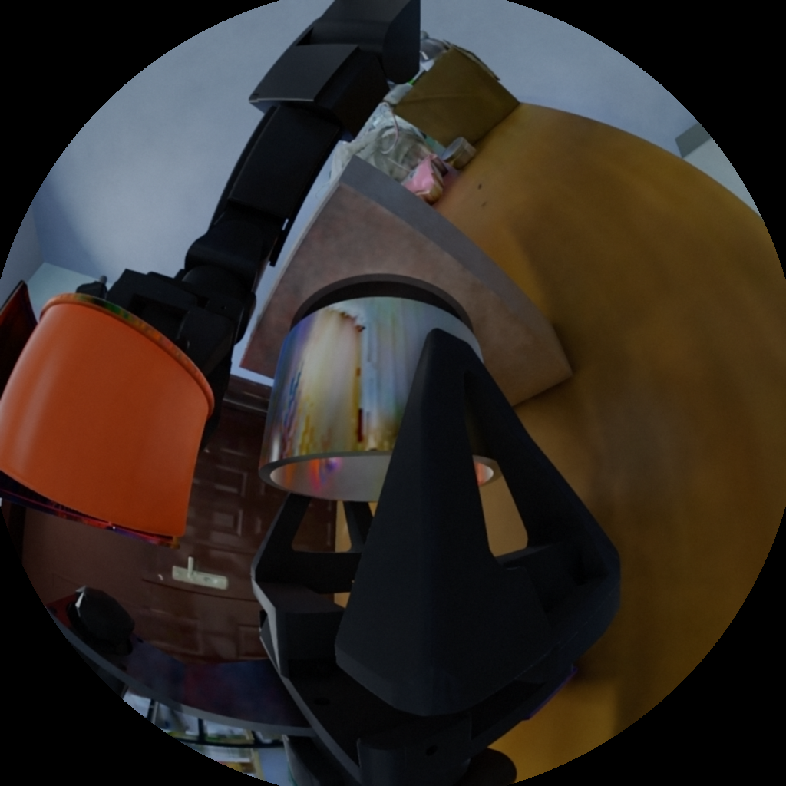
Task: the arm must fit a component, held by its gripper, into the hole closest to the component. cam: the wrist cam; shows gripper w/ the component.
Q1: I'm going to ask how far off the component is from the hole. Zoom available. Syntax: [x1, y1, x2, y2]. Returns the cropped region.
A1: [160, 90, 530, 460]
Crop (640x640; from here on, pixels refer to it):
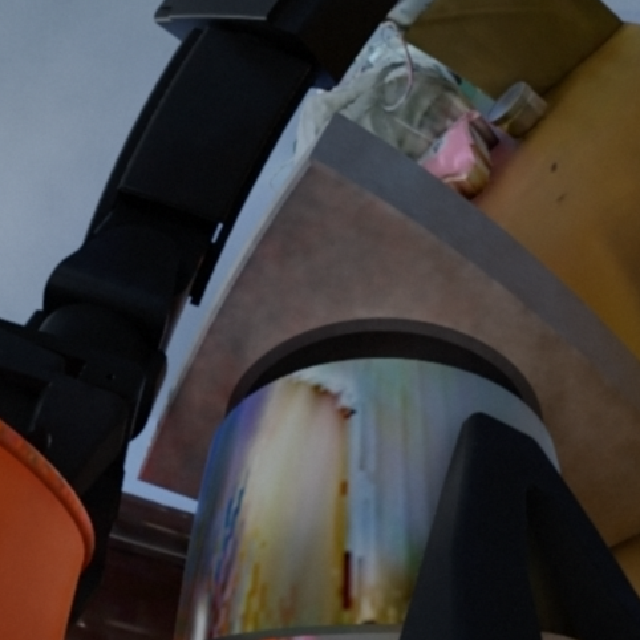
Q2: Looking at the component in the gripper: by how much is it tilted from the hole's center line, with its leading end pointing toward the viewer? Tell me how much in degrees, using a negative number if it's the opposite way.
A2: 1
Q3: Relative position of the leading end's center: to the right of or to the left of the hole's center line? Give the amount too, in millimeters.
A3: Left, 0.3 mm
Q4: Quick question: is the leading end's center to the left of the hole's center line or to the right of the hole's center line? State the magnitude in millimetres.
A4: Left, 0.3 mm
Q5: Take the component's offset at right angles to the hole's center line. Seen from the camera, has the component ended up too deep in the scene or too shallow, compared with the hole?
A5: Too shallow
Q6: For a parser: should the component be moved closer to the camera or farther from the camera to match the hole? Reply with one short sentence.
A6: It should be moved farther from the camera.
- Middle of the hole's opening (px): (383, 450)
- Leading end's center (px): (381, 491)
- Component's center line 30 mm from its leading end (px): (383, 608)
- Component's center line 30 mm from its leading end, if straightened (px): (380, 607)
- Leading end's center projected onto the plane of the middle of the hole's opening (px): (382, 423)
